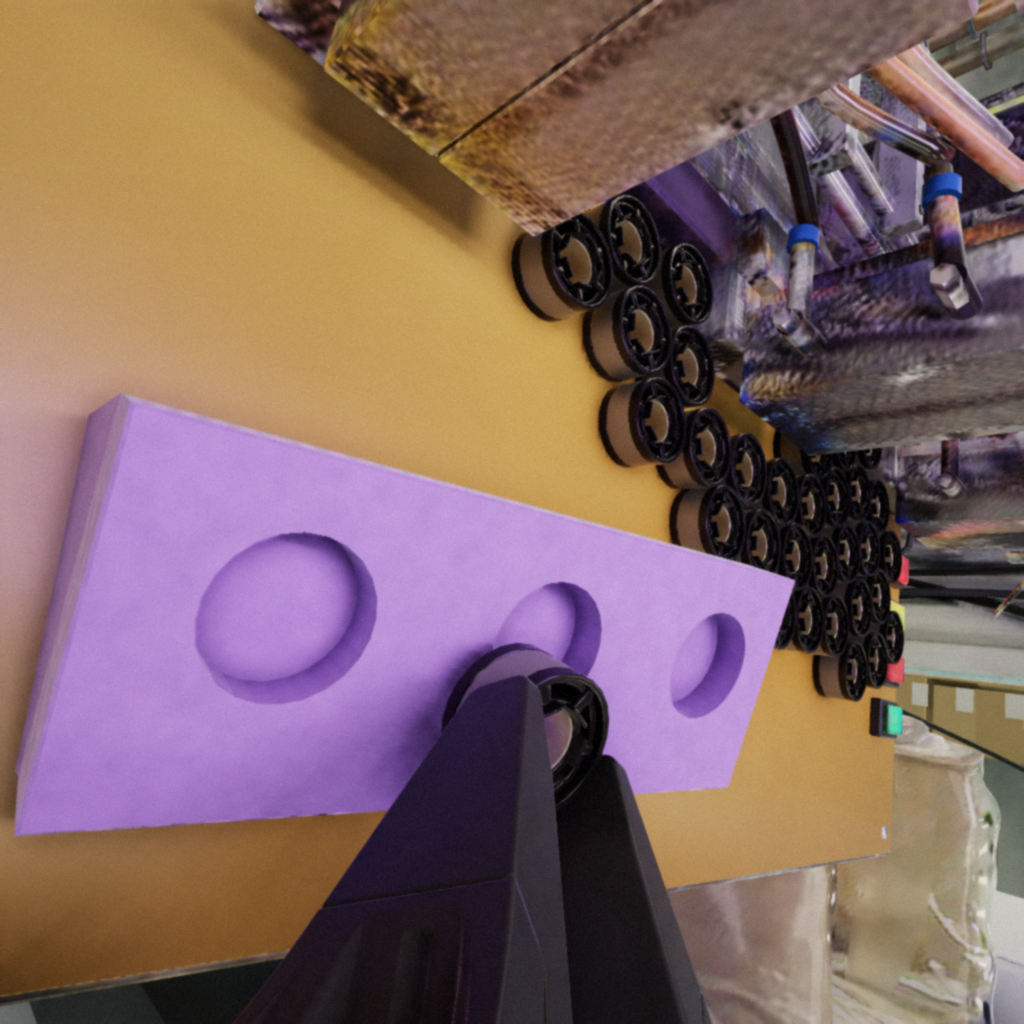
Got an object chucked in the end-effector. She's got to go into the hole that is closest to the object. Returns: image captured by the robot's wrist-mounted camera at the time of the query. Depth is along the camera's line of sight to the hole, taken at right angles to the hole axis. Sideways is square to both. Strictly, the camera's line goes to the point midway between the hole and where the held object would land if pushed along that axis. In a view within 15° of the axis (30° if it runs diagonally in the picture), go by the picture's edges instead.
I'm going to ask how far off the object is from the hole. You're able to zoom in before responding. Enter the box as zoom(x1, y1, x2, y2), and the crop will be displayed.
zoom(170, 520, 660, 1010)
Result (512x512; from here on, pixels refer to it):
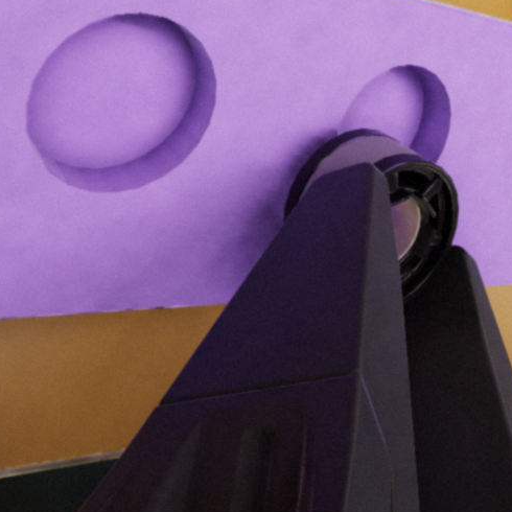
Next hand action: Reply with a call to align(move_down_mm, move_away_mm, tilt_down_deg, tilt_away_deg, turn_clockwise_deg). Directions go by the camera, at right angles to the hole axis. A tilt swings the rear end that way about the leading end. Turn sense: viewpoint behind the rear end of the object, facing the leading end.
align(-14.2, 5.9, 1, -1, 0)
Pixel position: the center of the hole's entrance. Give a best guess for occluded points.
(396, 134)
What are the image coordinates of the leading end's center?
(348, 199)
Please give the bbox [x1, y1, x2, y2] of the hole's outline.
[334, 64, 451, 201]
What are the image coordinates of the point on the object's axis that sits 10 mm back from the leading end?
(383, 227)
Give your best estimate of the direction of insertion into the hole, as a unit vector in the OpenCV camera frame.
[-0.55, -0.21, 0.80]
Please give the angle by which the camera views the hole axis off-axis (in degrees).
44°
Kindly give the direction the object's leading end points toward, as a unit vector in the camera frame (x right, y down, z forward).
[-0.57, -0.21, 0.79]
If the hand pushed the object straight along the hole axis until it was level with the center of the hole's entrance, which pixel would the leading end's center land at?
(332, 185)
